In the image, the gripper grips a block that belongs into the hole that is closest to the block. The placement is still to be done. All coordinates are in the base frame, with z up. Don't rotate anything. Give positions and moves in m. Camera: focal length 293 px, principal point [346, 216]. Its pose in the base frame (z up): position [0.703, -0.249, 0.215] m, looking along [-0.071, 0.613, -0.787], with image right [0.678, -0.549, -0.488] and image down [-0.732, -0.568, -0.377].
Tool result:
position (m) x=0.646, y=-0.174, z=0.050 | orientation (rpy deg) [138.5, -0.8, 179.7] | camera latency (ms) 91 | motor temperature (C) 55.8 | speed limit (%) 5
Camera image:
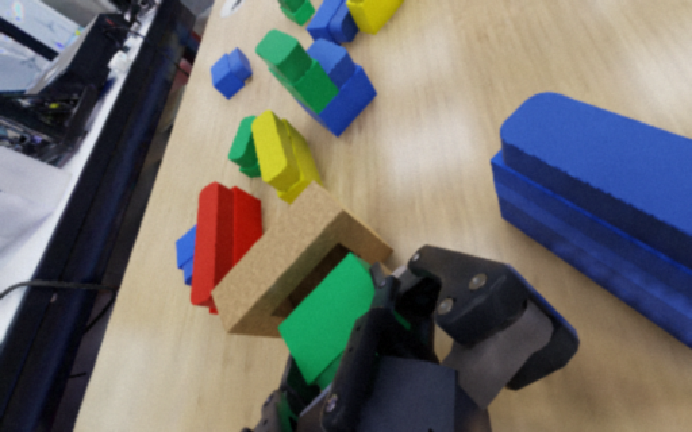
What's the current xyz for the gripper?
x=0.646, y=-0.174, z=0.050
